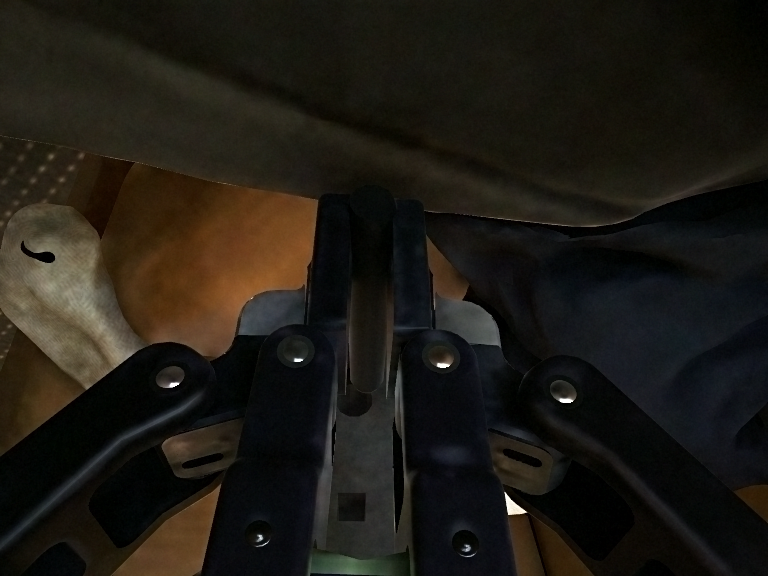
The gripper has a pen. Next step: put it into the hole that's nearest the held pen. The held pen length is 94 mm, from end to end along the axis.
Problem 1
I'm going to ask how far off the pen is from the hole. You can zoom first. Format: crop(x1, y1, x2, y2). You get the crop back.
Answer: crop(280, 270, 460, 450)
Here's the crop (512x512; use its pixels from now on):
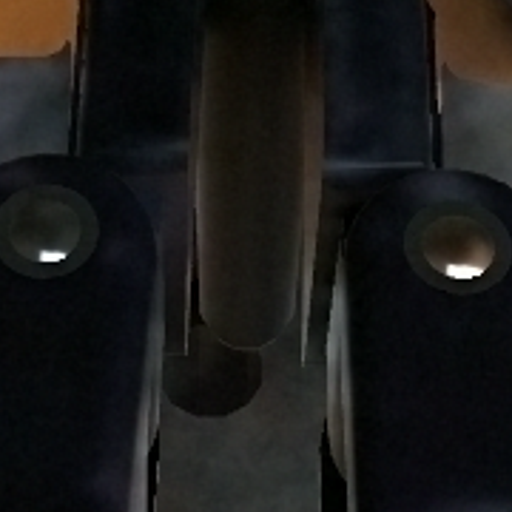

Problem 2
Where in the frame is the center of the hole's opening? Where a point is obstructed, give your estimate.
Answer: (210, 370)

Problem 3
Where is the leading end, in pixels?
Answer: (246, 315)

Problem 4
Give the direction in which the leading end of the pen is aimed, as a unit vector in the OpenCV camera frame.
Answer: [-0.04, 0.51, 0.86]

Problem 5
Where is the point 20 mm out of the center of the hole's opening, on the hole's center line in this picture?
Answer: (211, 285)

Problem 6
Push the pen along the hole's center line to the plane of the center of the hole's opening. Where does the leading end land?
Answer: (245, 351)

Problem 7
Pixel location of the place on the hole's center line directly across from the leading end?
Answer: (210, 333)

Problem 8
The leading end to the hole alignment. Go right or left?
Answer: Left

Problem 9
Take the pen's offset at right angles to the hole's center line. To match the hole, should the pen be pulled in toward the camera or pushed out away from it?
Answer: Pulled in

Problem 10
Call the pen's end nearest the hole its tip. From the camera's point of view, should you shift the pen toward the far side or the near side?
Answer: The near side

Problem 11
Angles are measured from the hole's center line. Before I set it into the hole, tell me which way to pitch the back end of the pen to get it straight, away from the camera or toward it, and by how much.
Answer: Away from the camera by 7°
